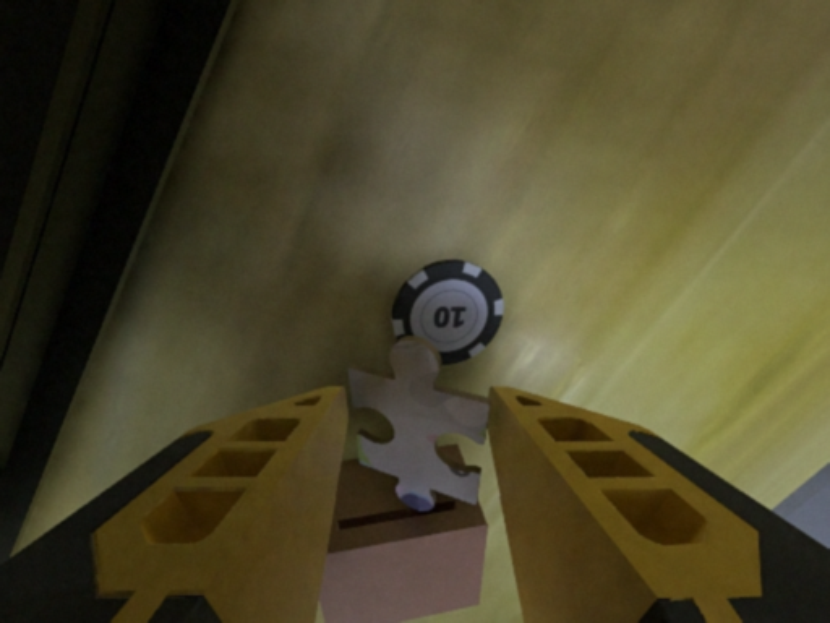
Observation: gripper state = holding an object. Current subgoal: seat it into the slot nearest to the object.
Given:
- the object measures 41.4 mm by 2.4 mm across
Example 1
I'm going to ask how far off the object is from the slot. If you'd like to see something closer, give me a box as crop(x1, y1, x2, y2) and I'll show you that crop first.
crop(280, 290, 590, 600)
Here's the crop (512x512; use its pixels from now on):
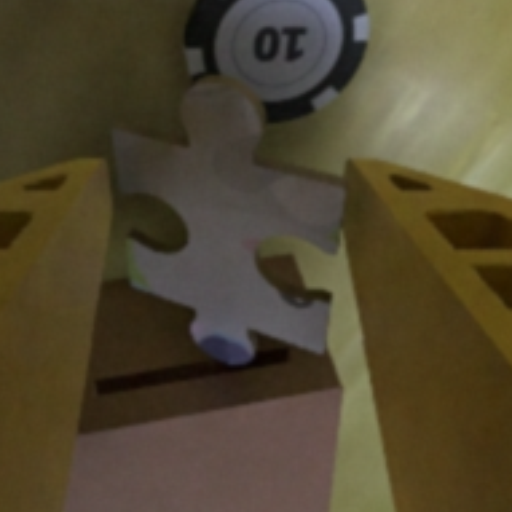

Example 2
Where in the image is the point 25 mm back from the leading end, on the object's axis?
(223, 277)

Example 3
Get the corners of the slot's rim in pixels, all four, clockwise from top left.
(94, 380), (288, 346), (292, 361), (93, 396)

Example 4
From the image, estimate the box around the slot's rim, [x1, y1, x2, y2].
[93, 346, 292, 396]

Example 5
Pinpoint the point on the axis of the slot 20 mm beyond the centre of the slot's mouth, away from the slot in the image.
(190, 305)

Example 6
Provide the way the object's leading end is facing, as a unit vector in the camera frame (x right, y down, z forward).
[0.00, 0.88, 0.47]

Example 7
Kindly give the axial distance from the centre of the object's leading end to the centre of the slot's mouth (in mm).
2

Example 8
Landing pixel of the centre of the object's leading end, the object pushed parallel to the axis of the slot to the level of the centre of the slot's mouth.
(224, 363)

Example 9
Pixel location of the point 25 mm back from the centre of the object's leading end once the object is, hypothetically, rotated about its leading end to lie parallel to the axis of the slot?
(221, 271)

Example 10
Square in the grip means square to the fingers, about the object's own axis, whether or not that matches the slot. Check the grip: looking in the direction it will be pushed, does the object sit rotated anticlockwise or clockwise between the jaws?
It sits rotated clockwise between the jaws.

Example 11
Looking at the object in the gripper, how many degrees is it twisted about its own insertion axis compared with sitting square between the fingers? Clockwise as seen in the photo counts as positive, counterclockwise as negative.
22°

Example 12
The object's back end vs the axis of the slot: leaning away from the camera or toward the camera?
toward

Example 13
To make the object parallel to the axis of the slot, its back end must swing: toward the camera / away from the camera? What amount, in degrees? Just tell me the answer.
3 degrees away

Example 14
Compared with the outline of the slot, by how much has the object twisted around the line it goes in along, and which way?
Clockwise, 31°.

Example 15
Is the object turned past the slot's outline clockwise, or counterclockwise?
clockwise
